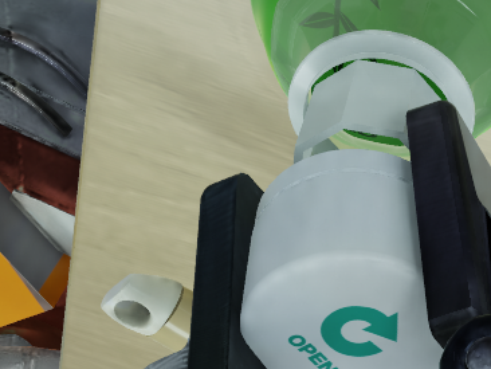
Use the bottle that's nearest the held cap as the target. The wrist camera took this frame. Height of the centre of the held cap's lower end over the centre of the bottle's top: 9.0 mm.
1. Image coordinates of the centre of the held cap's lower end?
(355,224)
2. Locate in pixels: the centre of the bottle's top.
(364,183)
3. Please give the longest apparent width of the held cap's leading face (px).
199 px
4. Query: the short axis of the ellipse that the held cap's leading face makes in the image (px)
146 px
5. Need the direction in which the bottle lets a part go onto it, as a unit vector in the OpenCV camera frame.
[0.16, -0.54, 0.82]
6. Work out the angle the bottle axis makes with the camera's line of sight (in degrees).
42°
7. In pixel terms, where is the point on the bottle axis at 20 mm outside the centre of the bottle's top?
(343,277)
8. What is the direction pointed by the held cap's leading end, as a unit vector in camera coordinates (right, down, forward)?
[0.03, -0.55, 0.83]
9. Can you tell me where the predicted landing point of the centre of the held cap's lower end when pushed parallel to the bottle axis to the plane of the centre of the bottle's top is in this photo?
(364,185)
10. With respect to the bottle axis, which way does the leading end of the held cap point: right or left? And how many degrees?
left, 7°
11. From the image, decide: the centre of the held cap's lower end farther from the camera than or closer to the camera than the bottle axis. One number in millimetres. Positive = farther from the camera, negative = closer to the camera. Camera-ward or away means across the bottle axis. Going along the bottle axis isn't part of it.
0.3
